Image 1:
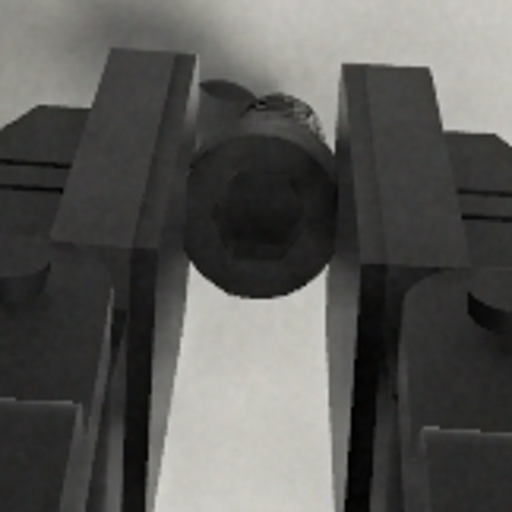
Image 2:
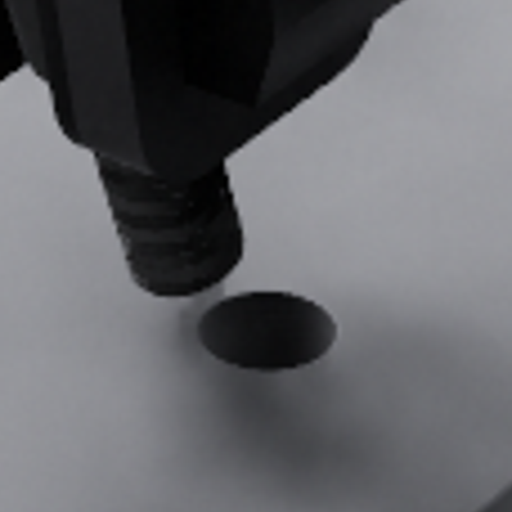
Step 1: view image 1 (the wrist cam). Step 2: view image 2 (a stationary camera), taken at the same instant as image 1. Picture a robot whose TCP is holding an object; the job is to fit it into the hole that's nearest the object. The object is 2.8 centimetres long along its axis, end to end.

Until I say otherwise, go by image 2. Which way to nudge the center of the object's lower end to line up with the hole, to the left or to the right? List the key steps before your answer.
Leading end at (187, 257), hole at (267, 328)
Gap along the axis ≈ 4.0 mm
Pushed straight in, it lands at (188, 306)
Its miss has a component of 79.9 px to the left
Scale that way ≈ 15.03 px/mm
Offset = 79.9 / 15.03 = 5.3 mm
=> right

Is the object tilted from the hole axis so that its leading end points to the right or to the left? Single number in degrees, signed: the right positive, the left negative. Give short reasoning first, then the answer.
Leading end at (187, 257)
10 mm back along its center line: (156, 148)
If it were straight, that would be at (186, 126)
The difference has a component of 29.3 px to the left
At about 15.65 px/mm, that's 29.3 / 15.65 = 1.9 mm
Its tail end leans asin(1.9 / 10) = 11° that way, so its leading end points to the right
=> 11

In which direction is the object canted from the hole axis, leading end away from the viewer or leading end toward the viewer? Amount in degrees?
12 deg away

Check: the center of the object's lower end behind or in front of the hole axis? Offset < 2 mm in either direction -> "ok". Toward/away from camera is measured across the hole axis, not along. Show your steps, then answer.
Image 2: leading end at (187, 257), hole at (267, 328)
Image 1: leading end at (278, 138), hole at (218, 126)
Let g be the gap along the axis, d the offset away from image 2's camera, and s the offset to the right in image 2
s ≈ -5.3 mm
In image 2 it looks 4.7 mm out along the axis: 0.82 g + 0.57 d + 0.01 s = 4.7
In image 1 it looks 5.4 mm across the axis (right is positive): 0.76 d - 0.65 s = 5.4
Solving: g = 4.0 mm, d = 2.6 mm
=> behind
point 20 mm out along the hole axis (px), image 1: (191, 244)
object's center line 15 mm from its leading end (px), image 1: (268, 177)
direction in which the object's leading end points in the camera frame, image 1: [0.07, -0.01, 1.00]
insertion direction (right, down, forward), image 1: [0.10, -0.28, 0.95]
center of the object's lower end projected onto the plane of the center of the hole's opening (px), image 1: (282, 117)
